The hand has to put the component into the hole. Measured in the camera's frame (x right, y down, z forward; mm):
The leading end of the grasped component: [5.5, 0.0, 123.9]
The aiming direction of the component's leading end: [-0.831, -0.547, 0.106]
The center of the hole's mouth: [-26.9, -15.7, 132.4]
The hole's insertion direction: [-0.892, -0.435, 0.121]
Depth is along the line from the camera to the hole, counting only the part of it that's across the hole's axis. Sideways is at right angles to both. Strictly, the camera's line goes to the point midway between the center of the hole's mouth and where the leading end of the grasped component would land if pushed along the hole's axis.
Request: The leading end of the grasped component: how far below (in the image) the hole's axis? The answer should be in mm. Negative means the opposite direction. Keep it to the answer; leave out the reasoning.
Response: -0.1

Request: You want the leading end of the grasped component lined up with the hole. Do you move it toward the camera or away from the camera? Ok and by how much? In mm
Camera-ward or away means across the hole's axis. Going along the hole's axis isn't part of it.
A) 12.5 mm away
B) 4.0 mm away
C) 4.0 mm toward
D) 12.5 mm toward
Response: B

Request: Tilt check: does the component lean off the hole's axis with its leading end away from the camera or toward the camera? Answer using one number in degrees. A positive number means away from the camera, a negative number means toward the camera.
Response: -1

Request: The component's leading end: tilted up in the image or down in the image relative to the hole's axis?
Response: Up
